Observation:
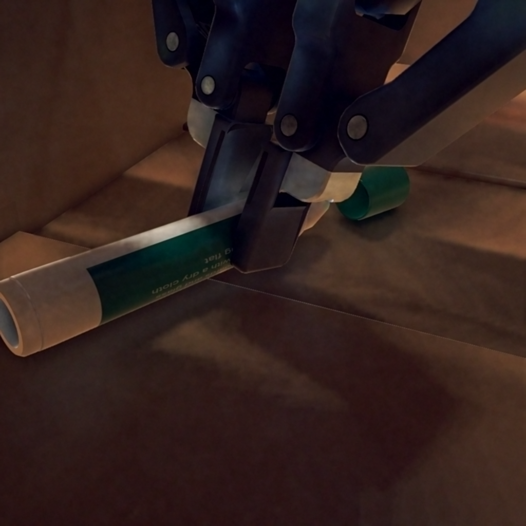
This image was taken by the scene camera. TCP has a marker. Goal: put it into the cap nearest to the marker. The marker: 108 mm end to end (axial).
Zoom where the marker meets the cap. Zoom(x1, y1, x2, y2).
zoom(300, 160, 400, 260)
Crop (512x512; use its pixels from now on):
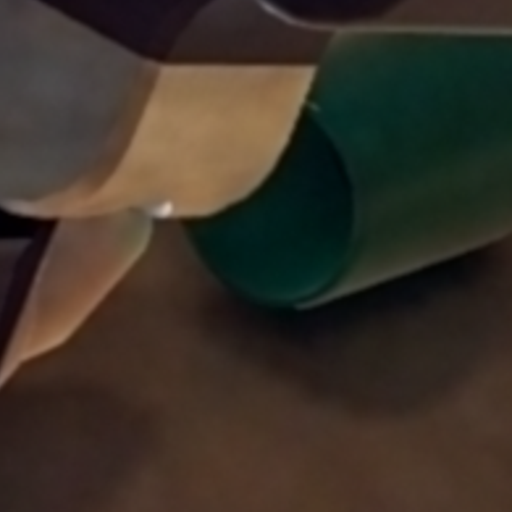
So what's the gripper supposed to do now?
Shift the marker 3.5 mm down in the image and 3.5 mm towards the camera. Then guide it straight in.
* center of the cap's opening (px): (264, 196)
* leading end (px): (105, 208)
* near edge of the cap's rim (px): (344, 163)
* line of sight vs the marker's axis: 42°
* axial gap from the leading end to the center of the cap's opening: 11.4 mm
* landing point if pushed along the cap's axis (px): (208, 165)
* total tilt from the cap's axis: 1°
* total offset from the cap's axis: 4.9 mm
